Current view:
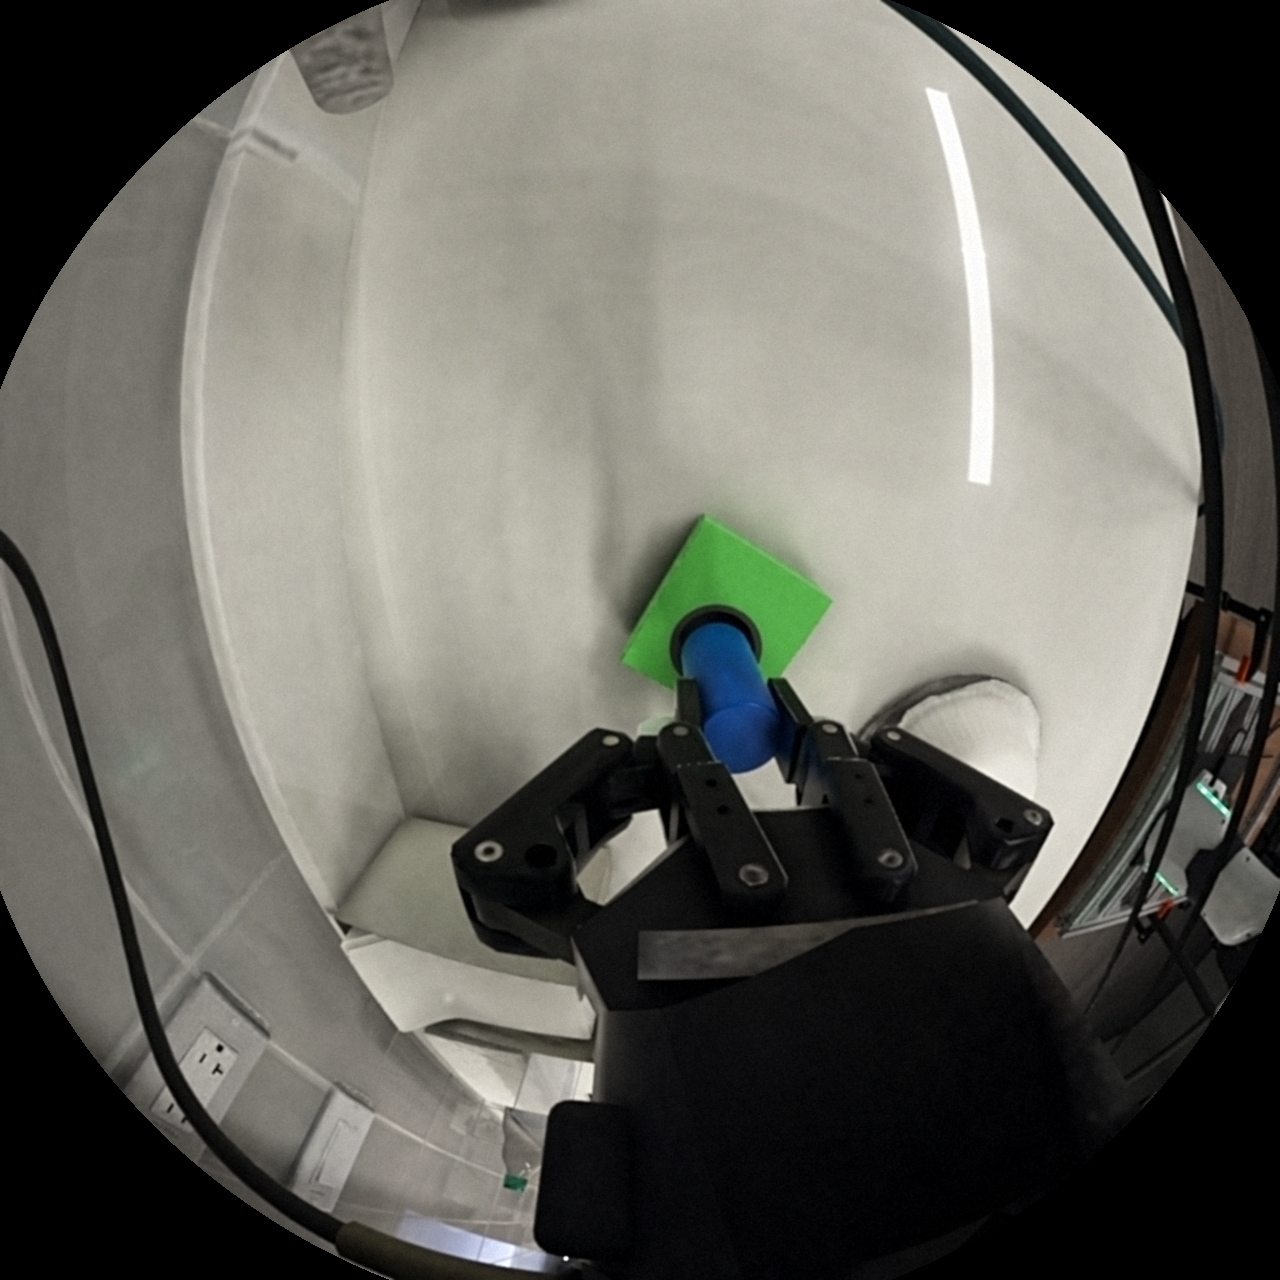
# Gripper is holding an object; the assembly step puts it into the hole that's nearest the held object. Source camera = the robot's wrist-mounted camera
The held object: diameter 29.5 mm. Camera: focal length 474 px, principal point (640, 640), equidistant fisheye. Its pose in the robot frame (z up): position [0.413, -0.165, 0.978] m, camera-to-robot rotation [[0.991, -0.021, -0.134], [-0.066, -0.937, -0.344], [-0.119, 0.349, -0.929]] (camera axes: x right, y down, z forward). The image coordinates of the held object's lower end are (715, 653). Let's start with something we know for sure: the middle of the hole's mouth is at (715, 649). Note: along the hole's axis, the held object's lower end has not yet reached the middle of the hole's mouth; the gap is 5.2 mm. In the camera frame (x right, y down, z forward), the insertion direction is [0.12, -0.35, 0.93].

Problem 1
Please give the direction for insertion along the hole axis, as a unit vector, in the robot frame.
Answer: [0.00, 0.00, -1.00]

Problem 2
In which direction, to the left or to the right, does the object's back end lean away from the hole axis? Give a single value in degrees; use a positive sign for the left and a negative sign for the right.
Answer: -6

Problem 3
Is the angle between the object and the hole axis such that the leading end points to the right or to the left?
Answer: Left

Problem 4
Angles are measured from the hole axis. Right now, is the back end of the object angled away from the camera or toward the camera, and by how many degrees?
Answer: Away from the camera, 6 degrees

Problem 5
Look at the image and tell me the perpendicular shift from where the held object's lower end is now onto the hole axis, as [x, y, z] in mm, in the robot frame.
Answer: [0.3, 0.0, 0.0]

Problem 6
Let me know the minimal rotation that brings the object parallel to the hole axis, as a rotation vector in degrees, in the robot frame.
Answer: [-6, -6, 0]
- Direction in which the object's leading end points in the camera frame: [0.01, -0.43, 0.90]
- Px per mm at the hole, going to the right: 2.3
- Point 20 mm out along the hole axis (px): (717, 667)
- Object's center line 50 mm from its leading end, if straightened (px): (719, 710)
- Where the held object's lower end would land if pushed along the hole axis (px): (715, 649)
